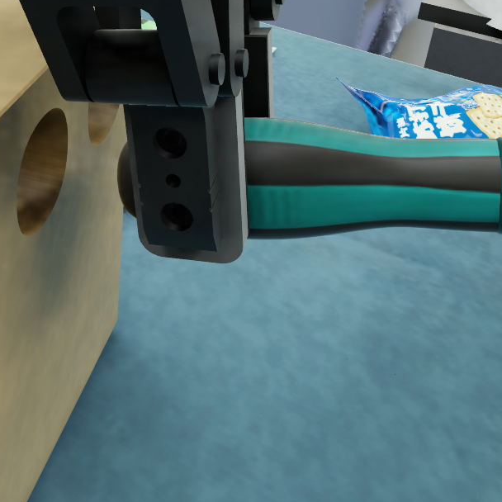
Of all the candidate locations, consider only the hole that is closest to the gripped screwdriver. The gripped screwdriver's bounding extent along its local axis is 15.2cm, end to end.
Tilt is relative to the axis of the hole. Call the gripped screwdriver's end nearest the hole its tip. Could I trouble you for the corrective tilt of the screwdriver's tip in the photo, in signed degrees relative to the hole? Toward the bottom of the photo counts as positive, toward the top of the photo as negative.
-10°
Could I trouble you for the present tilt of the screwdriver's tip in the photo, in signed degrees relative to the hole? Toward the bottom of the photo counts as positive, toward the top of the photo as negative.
+10°
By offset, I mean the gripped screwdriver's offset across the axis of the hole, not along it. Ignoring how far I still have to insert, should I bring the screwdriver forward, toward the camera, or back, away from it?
I should bring it forward.
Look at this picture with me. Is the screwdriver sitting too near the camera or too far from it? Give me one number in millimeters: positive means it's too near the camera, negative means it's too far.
-4.2 mm
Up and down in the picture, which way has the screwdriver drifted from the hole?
Up
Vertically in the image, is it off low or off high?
High
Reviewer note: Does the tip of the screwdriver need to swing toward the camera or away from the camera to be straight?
The tip needs to swing 5° toward the camera.
